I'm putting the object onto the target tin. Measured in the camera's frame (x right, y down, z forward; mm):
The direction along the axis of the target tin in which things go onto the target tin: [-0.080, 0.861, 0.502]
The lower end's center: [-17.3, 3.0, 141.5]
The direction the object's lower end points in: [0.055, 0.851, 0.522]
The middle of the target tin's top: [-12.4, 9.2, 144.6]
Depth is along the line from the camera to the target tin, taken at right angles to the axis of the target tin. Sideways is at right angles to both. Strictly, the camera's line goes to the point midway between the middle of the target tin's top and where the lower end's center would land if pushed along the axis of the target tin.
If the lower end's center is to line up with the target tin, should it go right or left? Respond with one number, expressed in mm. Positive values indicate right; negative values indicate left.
5.4

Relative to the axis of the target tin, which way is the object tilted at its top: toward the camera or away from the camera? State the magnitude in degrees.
toward, 1°

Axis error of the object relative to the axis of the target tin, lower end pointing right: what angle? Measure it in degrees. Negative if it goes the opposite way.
8

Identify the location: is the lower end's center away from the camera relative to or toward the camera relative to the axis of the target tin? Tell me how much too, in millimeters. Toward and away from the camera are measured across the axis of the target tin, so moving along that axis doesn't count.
away, 0.8 mm
